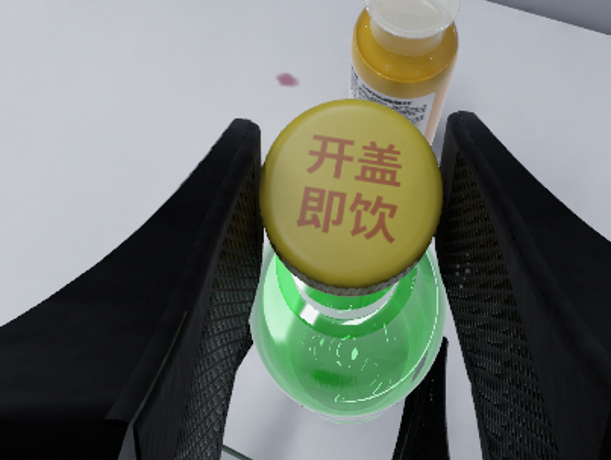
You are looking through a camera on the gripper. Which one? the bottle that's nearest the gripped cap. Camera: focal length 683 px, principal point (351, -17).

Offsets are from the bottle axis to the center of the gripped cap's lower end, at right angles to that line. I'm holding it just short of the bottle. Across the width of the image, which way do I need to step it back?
To the left.
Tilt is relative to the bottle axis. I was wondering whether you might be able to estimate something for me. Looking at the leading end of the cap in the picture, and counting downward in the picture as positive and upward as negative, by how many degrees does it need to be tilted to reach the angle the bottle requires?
+6°
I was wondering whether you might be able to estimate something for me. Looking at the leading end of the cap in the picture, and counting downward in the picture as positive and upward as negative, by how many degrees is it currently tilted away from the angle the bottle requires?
-6°
